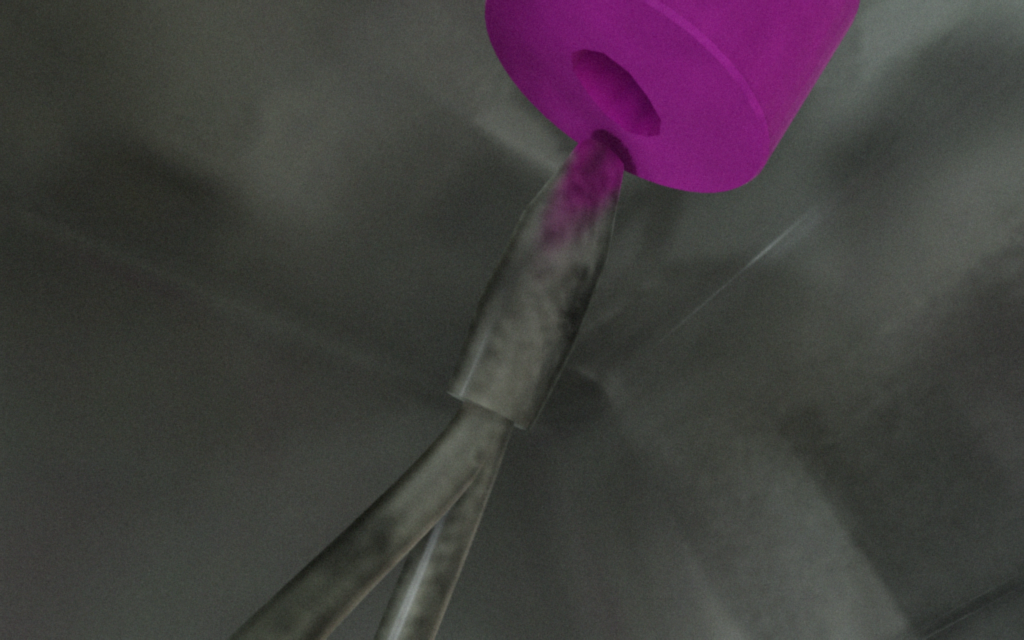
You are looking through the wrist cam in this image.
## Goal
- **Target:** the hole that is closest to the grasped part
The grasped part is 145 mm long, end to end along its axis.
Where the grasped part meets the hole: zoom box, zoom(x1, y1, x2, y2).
zoom(270, 0, 830, 560)
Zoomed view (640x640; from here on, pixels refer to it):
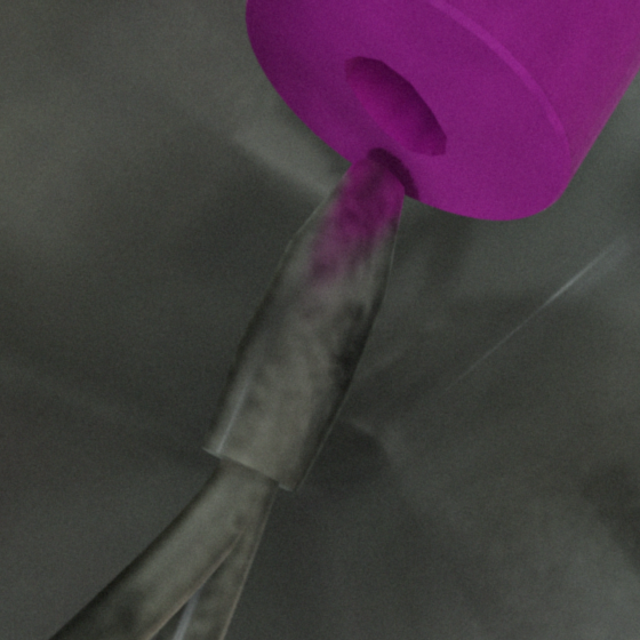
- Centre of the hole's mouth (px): [396, 108]
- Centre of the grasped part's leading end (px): [380, 177]
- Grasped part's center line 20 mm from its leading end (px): [307, 342]
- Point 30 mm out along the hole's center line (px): [227, 362]
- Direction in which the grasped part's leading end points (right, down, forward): [0.40, -0.90, 0.19]
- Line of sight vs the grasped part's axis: 65.3 degrees
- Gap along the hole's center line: 2.9 mm
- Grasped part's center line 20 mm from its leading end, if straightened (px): [280, 329]
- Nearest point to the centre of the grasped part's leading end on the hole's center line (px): [380, 132]
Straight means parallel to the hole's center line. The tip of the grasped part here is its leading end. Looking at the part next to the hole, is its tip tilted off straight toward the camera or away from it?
Its tip is tilted off away from the camera.
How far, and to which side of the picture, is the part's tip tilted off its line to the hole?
9.0° to the left
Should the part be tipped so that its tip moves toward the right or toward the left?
Its tip should move toward the right.
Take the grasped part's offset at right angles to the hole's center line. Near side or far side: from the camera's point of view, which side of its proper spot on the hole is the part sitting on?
Far side
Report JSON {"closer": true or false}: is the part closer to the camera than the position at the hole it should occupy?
{"closer": false}
